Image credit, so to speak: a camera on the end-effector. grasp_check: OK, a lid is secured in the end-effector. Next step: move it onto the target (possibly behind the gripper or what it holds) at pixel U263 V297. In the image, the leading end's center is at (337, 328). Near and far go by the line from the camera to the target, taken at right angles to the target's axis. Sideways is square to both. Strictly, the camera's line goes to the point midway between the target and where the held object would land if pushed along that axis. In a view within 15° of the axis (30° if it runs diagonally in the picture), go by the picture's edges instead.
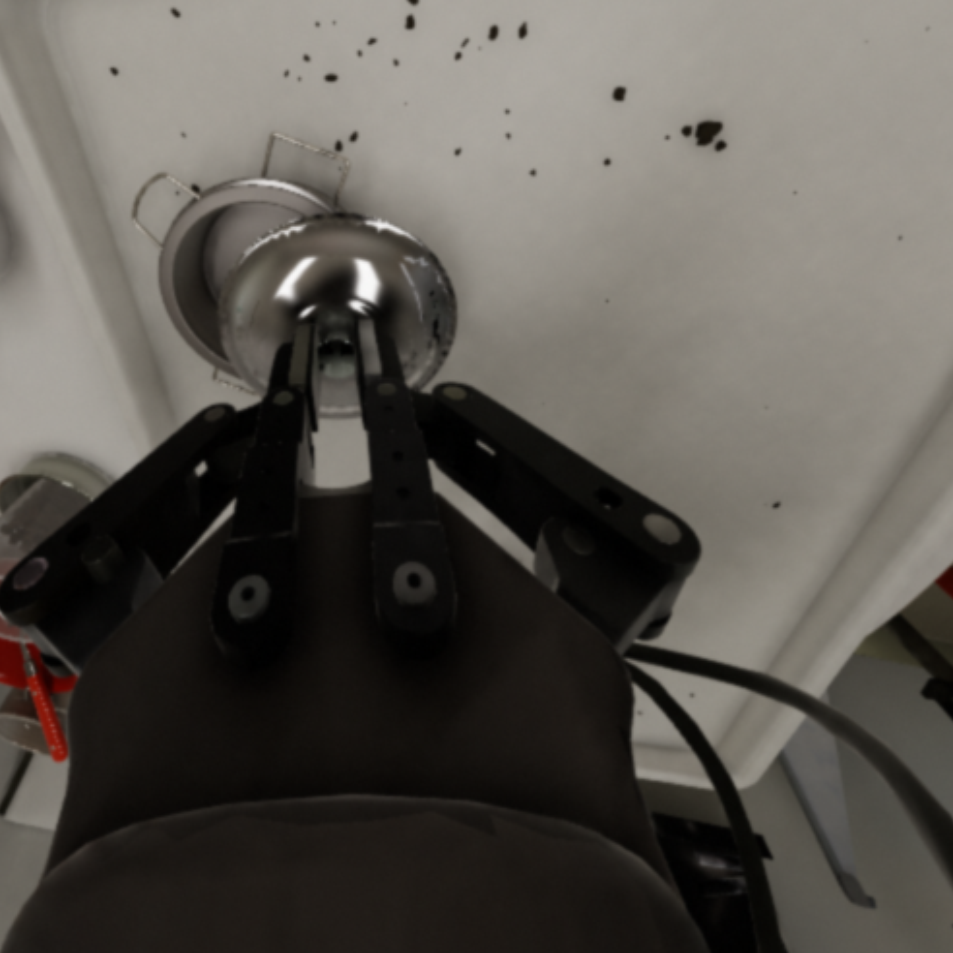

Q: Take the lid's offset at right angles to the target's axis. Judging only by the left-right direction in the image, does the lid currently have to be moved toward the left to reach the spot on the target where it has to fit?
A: Yes

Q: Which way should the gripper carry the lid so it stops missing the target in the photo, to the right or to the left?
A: It should carry it to the left.

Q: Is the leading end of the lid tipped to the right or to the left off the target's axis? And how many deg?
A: 8° left

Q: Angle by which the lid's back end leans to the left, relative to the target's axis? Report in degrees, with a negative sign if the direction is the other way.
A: -8
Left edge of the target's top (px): (159, 251)
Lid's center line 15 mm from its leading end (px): (337, 349)
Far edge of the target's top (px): (232, 377)
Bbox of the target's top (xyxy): [157, 184, 374, 387]
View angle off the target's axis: 31°
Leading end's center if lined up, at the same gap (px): (253, 313)
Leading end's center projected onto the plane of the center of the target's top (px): (341, 311)
